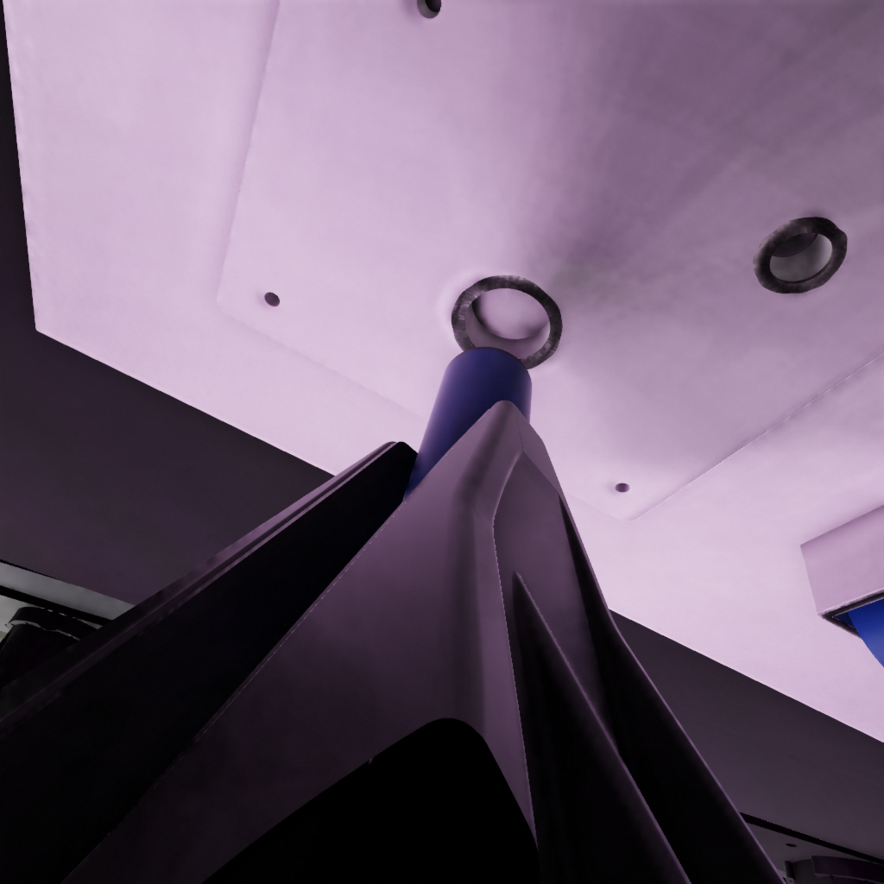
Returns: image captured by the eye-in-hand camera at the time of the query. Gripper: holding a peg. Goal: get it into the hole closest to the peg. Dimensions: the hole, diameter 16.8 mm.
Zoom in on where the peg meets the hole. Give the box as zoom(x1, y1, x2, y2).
zoom(380, 220, 610, 450)
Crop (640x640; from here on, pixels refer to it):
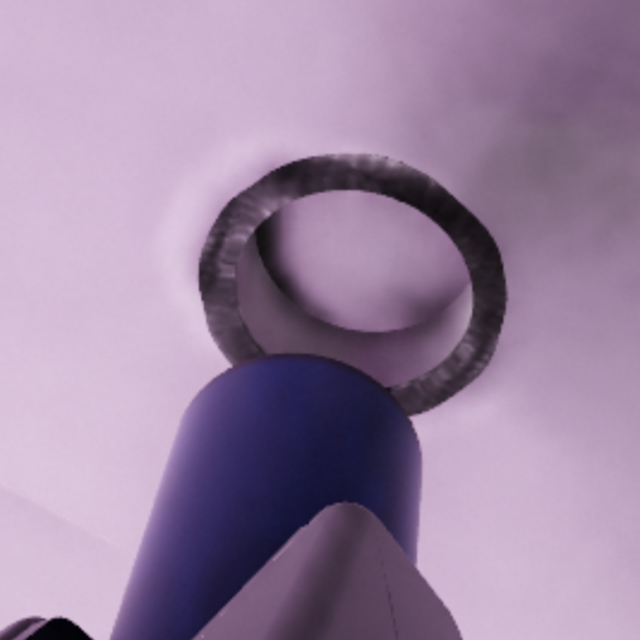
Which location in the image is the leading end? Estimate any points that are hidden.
x=297, y=462
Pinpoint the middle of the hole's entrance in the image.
x=351, y=298
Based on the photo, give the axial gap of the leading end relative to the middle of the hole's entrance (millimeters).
18.0 mm
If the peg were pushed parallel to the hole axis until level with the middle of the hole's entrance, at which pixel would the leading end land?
x=339, y=300
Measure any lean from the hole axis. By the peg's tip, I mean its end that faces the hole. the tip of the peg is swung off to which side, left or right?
left
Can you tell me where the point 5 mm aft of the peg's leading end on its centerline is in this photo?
x=289, y=504
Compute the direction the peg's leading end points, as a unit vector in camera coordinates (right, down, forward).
[0.16, -0.58, 0.80]
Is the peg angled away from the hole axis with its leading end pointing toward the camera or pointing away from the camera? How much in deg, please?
away, 10 deg
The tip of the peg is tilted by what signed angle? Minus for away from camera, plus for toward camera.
-10°
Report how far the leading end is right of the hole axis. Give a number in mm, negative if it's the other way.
-0.8
